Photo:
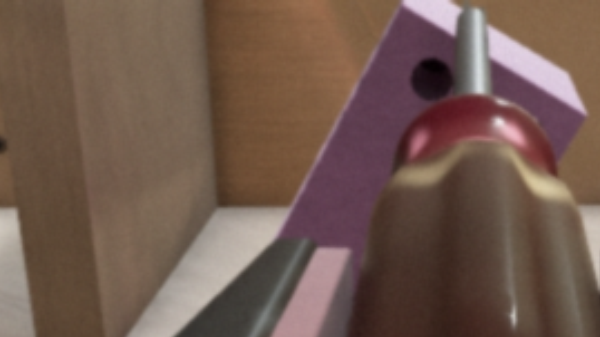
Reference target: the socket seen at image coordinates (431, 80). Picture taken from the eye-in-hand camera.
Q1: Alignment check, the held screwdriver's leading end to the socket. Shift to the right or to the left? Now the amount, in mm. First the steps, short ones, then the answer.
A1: Leading end at [471, 13], socket at [431, 80]
Gap along the axis ≈ 15.5 mm
Pushed straight in, it lands at [471, 4]
Its miss has a component of 39.8 px to the right
Scale that way ≈ 4.8 px/mm
Offset = 39.8 / 4.8 = 8.3 mm
So: 8.3 mm left

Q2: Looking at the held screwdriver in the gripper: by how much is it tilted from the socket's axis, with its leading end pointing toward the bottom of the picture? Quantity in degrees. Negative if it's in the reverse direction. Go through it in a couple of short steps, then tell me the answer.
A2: Leading end at [471, 13]
50 mm back along its center line: [472, 73]
If it were straight, that would be at [473, 51]
The difference has a component of 22.3 px toward the bottom of the picture
At about 6.48 px/mm, that's 22.3 / 6.48 = 3.4 mm
Its rear end leans asin(3.4 / 50) = 4° that way, so its leading end points toward the top of the picture
So: -4

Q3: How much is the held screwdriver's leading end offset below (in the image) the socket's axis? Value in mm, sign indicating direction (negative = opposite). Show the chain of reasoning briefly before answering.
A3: Leading end at [471, 13], socket at [431, 80]
Gap along the axis ≈ 15.5 mm
Pushed straight in, it lands at [471, 4]
Its miss has a component of 75.2 px toward the top of the picture
Scale that way ≈ 4.95 px/mm
Offset = 75.2 / 4.95 = 15.2 mm
So: -15.2
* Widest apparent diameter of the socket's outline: 43 px
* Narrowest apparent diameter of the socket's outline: 42 px
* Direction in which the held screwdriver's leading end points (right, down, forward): [-0.01, -0.47, 0.88]
